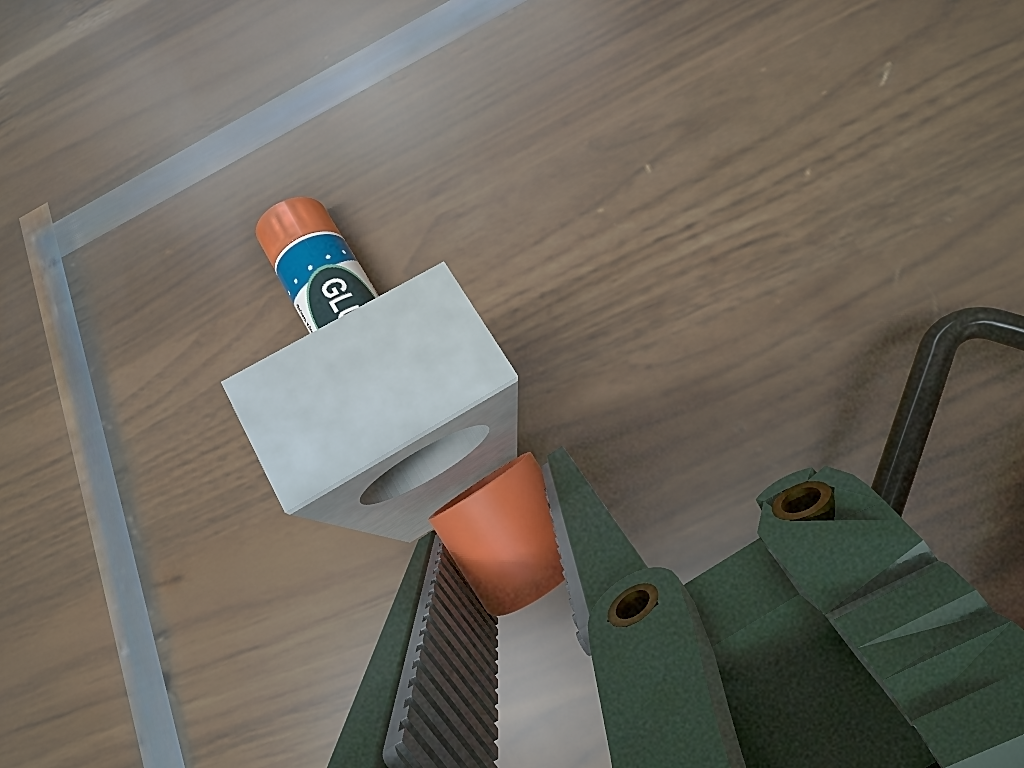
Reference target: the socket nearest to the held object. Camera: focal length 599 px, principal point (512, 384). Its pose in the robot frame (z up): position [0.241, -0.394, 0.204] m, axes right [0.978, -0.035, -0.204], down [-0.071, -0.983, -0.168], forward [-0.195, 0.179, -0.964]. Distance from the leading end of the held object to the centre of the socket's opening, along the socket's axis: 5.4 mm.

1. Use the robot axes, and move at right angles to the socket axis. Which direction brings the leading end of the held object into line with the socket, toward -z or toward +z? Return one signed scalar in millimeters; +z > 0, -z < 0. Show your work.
Move to the right ≈ -7.4 mm, along [0.84, 0.49, -0.24]
Move further from the camera ≈ -21.1 mm, along [-0.21, -0.12, -0.97]
z: -7.4 × -0.24 + -21.1 × -0.97 = 22.2 mm
Answer: 22.2
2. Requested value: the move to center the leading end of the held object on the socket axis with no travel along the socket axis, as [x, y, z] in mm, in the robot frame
[-1.8, -1.1, 22.3]
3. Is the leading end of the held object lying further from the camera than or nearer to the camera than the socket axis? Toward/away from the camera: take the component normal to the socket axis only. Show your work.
Leading end at (479, 484), socket at (426, 465)
Gap along the axis ≈ 5.4 mm
Pushed straight in, it lands at (467, 464)
Its miss has a component of 19.6 px further from the camera
Scale that way ≈ 0.93 px/mm
Offset = 19.6 / 0.93 = 21.1 mm
Answer: further
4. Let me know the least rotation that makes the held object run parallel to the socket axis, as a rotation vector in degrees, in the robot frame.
[-10, -6, 1]
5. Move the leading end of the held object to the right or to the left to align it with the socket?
left
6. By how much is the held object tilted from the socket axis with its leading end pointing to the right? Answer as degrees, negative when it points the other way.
-2
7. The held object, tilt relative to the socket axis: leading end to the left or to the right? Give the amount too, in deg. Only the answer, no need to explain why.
2° left
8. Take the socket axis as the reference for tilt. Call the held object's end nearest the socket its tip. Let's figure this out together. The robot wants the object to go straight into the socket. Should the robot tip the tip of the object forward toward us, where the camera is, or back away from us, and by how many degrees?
Back away from us, 12 degrees.
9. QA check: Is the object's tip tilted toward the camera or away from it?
The tip is tilted 12° toward the camera.
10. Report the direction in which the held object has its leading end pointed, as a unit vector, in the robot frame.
[-0.48, 0.85, 0.20]
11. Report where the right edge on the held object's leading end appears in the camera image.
(529, 451)
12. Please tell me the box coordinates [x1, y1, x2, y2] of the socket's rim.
[359, 425, 489, 504]
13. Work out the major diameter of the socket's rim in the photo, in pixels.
148
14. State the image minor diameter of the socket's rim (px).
31
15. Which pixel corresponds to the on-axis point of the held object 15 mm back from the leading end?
(515, 540)
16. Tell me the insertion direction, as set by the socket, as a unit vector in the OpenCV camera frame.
[-0.52, -0.81, 0.25]
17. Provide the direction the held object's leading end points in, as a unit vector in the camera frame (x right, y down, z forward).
[-0.54, -0.84, 0.05]
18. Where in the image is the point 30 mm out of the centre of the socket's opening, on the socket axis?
(507, 606)
